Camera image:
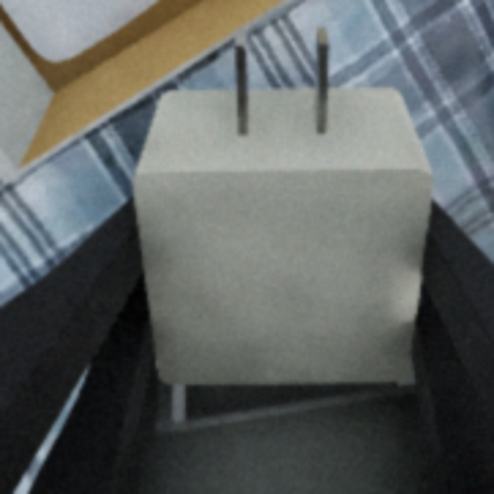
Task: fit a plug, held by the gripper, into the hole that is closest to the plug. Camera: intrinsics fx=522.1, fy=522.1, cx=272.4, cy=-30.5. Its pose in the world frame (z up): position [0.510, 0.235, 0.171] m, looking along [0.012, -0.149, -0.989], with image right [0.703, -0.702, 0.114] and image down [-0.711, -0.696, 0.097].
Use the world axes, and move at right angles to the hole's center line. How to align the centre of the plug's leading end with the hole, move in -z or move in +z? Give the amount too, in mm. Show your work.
Move right ≈ 2.0 mm, along [0.70, -0.70, 0.14]
Move away from the camera ≈ 0.5 mm, along [0.33, 0.15, -0.93]
z: 2.0 × 0.14 + 0.5 × -0.93 = -0.2 mm
So: -z, 0.2 mm

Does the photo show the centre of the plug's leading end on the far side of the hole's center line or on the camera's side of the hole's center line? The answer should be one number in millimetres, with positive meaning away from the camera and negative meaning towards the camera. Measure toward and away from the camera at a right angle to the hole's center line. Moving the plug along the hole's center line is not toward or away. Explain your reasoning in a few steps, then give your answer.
Leading end at (282, 327), hole at (292, 333)
Gap along the axis ≈ 3.0 mm
Pushed straight in, it lands at (282, 336)
Its miss has a component of 2.6 px towards the camera
Scale that way ≈ 5.23 px/mm
Offset = 2.6 / 5.23 = 0.5 mm
So: -0.5

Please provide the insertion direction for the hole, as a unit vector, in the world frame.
[-0.63, -0.70, -0.34]

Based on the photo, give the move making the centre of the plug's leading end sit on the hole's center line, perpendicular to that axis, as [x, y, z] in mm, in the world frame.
[1.6, -1.3, -0.2]

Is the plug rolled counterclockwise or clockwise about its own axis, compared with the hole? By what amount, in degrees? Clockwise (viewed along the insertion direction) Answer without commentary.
Clockwise, 7°

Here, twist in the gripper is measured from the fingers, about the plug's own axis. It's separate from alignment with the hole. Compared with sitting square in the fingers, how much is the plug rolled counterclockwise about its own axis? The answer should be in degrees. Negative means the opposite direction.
3

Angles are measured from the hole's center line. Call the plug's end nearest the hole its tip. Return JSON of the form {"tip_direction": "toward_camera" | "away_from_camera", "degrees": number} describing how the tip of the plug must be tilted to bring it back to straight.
{"tip_direction": "away_from_camera", "degrees": 4}
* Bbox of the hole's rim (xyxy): [171, 264, 427, 422]
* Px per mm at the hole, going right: 4.9
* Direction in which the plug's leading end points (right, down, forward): [0.01, 0.93, 0.36]
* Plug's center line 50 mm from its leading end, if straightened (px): (280, 135)
